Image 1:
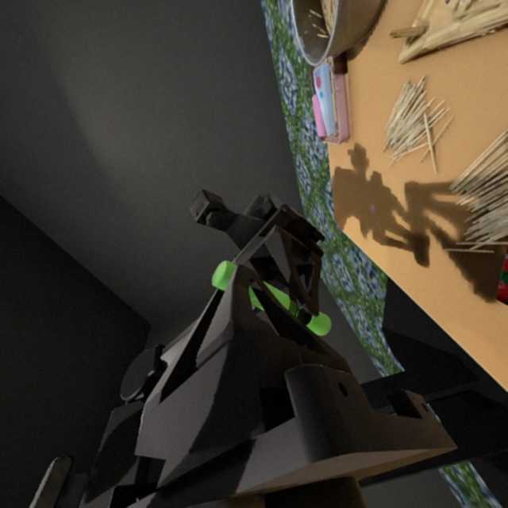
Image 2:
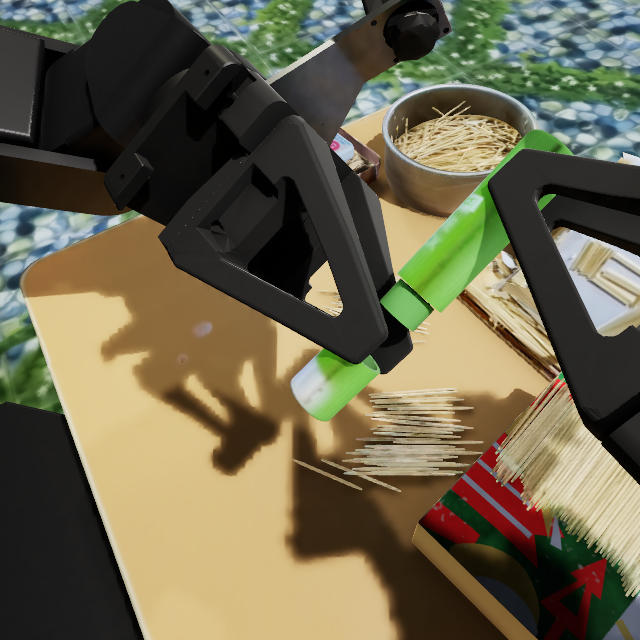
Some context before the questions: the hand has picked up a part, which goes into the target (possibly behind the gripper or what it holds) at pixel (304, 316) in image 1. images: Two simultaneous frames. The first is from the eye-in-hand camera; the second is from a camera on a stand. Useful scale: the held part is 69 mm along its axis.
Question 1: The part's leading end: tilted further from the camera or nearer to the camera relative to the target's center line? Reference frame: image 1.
Nearer
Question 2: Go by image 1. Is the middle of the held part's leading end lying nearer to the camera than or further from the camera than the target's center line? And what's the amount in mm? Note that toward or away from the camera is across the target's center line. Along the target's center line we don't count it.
0 mm
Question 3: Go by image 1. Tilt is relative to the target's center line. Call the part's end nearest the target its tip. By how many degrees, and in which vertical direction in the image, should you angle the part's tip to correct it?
2° up
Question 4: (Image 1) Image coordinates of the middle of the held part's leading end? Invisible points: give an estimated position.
[290, 310]
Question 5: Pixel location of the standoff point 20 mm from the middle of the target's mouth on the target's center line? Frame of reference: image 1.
[288, 308]
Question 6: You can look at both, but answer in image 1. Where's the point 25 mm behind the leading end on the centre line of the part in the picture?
[267, 297]
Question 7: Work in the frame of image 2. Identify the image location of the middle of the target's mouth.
[359, 352]
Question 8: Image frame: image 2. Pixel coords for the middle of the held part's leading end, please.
[396, 316]
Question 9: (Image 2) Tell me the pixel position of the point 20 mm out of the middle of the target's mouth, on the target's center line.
[403, 310]
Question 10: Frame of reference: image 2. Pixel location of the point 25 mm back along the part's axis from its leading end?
[451, 258]
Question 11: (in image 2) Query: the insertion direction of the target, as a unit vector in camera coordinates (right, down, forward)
[-0.69, 0.69, 0.22]
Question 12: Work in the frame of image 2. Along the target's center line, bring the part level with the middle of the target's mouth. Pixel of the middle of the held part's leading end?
[359, 352]
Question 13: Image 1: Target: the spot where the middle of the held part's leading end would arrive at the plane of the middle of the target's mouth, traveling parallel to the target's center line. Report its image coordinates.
[304, 316]
